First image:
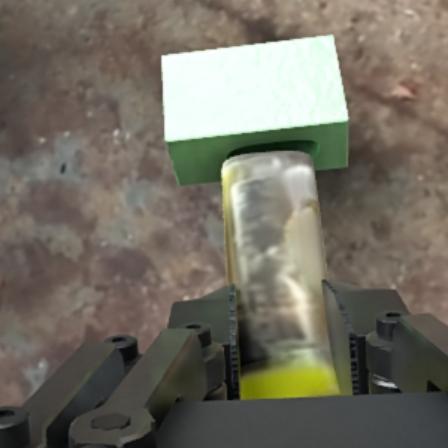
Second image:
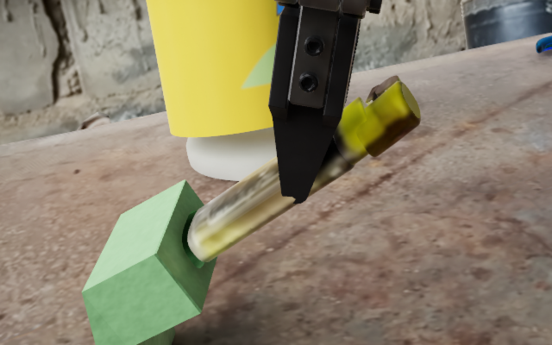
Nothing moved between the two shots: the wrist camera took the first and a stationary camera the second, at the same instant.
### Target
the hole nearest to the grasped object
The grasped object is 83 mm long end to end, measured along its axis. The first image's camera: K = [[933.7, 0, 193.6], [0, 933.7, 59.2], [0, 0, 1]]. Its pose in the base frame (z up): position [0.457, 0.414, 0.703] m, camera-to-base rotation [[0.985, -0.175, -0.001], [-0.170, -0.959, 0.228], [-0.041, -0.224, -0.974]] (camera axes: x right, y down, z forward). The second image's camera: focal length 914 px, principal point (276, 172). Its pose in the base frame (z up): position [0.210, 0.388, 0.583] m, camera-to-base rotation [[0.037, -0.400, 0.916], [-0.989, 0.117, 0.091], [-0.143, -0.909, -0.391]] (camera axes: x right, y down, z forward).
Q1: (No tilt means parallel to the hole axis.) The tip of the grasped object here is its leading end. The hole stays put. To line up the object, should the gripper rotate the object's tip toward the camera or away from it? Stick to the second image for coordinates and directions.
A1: Rotate the tip 3° toward the camera.
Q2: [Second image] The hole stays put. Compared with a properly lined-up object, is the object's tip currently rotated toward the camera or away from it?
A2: The tip is rotated 3° away from the camera.
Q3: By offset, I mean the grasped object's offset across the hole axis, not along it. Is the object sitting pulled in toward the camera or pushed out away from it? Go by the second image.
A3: Pulled in toward the camera, 2.1 mm.
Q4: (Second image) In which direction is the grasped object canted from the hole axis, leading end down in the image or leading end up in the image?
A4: down
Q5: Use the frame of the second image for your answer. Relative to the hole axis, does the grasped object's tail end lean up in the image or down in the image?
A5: up
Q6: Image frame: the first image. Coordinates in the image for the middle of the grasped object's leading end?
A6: (266, 162)
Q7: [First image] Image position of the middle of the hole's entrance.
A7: (272, 155)
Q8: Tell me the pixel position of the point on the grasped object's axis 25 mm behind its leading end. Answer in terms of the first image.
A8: (274, 242)
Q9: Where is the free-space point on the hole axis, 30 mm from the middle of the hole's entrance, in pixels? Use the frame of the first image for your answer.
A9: (285, 257)
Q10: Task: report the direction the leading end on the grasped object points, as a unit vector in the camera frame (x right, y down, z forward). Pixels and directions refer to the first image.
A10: [-0.03, -0.72, 0.69]
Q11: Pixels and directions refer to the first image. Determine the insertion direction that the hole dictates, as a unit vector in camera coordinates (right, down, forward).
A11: [-0.06, -0.79, 0.61]
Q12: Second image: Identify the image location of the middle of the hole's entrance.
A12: (196, 238)
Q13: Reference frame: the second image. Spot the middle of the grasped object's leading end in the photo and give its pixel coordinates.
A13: (200, 236)
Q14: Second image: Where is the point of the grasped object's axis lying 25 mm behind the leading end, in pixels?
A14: (259, 196)
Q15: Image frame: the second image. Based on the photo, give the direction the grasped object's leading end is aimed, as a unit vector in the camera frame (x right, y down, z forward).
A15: [-0.77, 0.53, 0.36]
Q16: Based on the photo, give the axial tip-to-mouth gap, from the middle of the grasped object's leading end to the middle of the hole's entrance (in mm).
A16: 2.6 mm
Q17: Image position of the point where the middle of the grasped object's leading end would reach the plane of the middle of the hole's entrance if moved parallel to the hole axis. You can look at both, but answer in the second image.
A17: (194, 240)
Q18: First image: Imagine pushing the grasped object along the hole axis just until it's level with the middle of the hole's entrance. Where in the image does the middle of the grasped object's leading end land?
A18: (265, 154)
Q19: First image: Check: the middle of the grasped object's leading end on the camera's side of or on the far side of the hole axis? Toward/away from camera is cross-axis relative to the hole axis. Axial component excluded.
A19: camera's side
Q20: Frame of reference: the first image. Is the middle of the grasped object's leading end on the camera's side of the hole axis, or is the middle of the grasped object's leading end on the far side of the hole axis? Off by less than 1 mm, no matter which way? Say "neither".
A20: neither
